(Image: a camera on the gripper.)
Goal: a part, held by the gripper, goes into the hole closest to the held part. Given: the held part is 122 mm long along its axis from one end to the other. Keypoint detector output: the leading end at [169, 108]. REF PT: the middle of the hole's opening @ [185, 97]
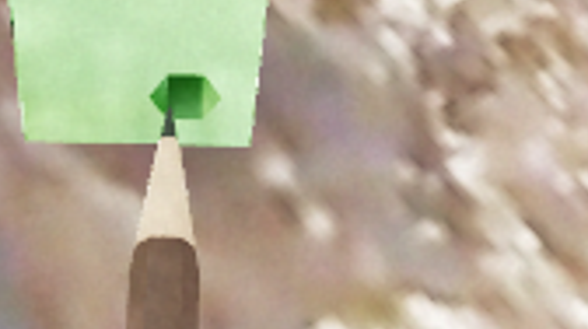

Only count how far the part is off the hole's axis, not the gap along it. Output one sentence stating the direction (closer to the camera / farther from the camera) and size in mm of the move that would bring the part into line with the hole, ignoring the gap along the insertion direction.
Move it 1.8 mm farther from the camera.
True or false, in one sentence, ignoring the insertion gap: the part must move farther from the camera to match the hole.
True, it must move farther from the camera.
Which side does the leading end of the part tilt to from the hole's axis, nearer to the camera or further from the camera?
nearer
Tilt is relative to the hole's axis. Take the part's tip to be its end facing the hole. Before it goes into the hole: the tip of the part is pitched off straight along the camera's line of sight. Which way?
Toward the lens
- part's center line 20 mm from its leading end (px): [163, 282]
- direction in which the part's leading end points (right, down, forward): [0.02, -0.92, 0.40]
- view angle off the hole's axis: 46.6°
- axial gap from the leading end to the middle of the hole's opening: 0.0033 m
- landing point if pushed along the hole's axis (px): [169, 86]
